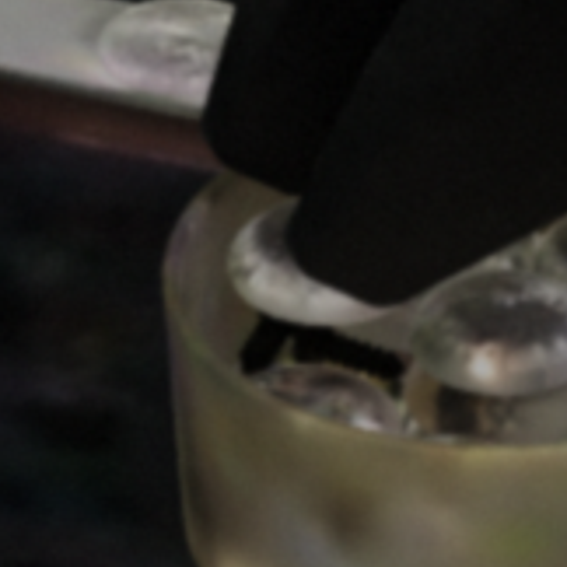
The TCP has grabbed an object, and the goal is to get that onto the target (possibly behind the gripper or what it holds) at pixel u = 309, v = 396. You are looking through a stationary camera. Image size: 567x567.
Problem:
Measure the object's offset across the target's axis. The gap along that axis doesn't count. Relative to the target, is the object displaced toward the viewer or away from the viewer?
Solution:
Away from the viewer
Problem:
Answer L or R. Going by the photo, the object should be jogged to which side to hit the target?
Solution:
L
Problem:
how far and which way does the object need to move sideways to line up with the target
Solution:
1 mm left
